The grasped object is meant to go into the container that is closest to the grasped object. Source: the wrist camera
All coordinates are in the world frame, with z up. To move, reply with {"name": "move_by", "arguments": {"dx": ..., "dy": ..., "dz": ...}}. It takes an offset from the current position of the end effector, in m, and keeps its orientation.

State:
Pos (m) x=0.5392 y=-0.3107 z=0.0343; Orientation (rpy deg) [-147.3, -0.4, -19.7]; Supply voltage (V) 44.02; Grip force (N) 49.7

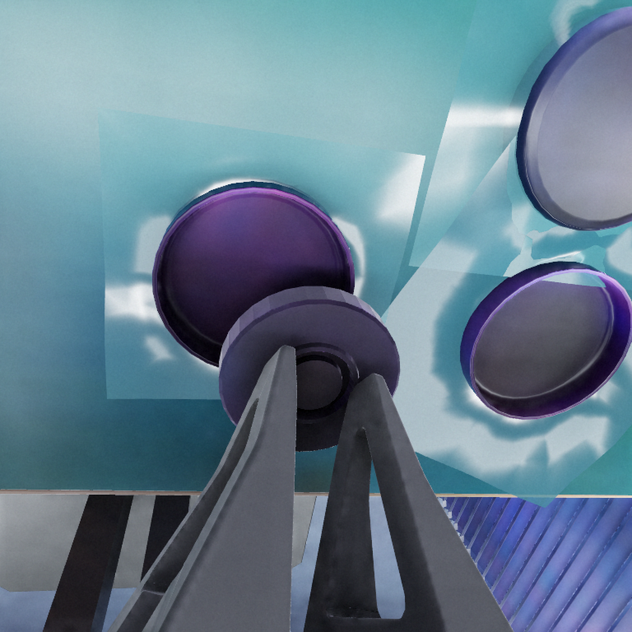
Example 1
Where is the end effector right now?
x=0.5392 y=-0.3107 z=0.0343
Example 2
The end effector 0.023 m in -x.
{"name": "move_by", "arguments": {"dx": -0.0230, "dy": 0.0000, "dz": 0.0000}}
